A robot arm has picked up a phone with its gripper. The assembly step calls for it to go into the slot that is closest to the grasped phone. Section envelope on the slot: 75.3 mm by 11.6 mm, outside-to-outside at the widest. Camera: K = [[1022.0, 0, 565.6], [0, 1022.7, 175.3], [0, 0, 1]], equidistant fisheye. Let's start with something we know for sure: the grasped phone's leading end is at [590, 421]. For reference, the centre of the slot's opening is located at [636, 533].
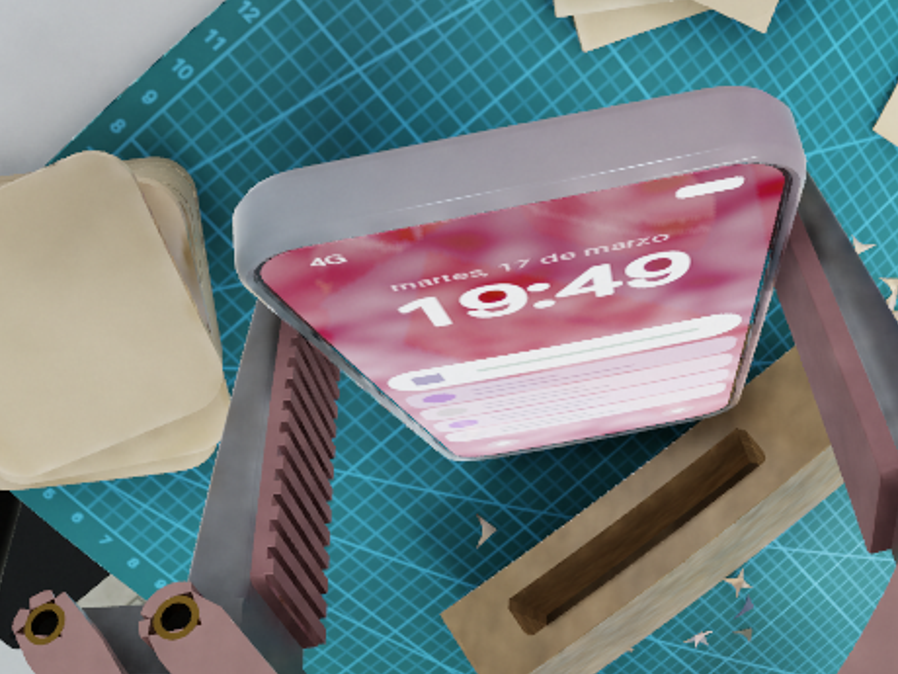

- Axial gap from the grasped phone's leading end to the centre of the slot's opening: 7.5 mm
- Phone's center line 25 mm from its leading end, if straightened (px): [563, 389]
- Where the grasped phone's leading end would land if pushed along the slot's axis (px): [597, 430]
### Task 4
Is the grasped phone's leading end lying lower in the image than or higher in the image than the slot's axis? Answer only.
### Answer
Higher
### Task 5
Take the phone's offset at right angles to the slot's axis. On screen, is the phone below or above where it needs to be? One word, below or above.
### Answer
above
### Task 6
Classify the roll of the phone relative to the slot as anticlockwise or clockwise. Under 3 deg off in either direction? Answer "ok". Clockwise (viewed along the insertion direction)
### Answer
Clockwise
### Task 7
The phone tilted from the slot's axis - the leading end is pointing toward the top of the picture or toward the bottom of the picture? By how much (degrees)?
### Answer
7 deg up
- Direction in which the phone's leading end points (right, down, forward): [0.09, 0.43, 0.90]
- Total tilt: 12 deg
